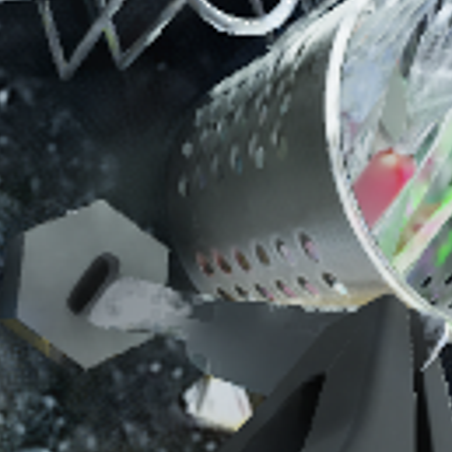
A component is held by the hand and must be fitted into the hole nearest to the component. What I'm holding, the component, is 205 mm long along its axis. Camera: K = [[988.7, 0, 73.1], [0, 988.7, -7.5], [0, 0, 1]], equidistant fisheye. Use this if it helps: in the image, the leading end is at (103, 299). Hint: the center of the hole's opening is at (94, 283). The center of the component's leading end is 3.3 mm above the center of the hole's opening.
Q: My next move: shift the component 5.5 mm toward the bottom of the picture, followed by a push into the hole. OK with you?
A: Not yet. That move goes the wrong way. Swing the component's back end 4.3° toward the top of the picture and 5.8° away from the viewer, pivoting on its leading end. Move the component 5.5 mm toward the top of the picture. Then slide it straight in.

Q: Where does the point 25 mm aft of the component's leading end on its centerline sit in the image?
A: (119, 303)

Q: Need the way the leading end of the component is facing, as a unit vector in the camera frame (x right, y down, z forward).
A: [-0.16, 0.25, 0.95]

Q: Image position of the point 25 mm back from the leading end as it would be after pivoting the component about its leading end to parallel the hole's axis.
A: (126, 295)

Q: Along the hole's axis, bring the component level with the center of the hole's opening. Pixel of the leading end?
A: (100, 299)
